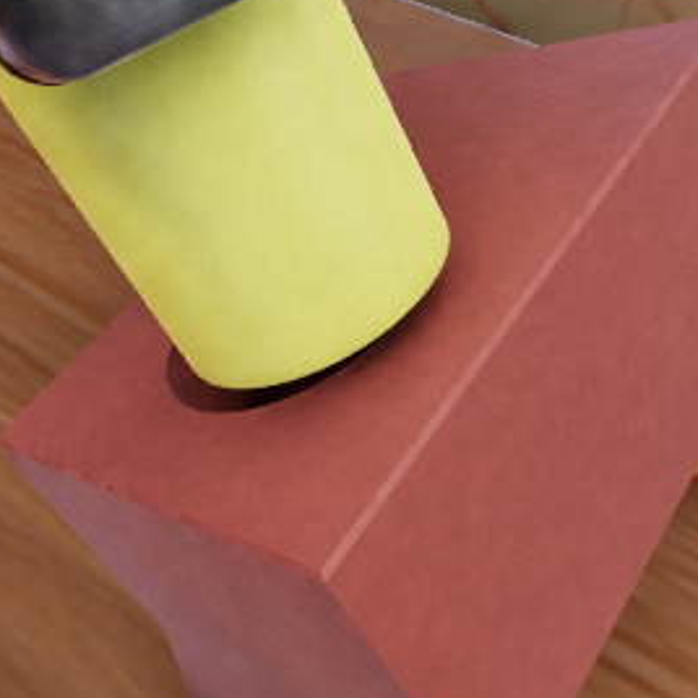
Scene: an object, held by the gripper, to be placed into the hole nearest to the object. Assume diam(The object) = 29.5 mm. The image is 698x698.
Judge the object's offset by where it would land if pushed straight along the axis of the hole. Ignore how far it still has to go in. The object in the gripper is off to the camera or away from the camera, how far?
To the camera, 4.8 mm.
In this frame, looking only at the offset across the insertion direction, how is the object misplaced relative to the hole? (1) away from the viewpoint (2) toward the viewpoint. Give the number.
2
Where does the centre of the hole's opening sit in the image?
[288, 309]
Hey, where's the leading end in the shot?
[314, 289]
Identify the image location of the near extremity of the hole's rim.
[327, 378]
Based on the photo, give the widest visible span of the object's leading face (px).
291
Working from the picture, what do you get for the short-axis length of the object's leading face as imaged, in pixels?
133
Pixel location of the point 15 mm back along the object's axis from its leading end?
[242, 167]
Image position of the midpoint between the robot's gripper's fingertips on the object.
[78, 45]
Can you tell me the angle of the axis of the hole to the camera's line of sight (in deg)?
62
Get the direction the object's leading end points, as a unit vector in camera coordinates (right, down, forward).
[0.47, 0.74, 0.49]
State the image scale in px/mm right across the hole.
9.2
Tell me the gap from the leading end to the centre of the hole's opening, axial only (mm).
3.0
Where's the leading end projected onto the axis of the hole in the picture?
[275, 288]
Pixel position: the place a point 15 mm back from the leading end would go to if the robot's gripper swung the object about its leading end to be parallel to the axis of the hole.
[243, 168]
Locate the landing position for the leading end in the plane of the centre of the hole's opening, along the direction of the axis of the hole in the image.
[327, 311]
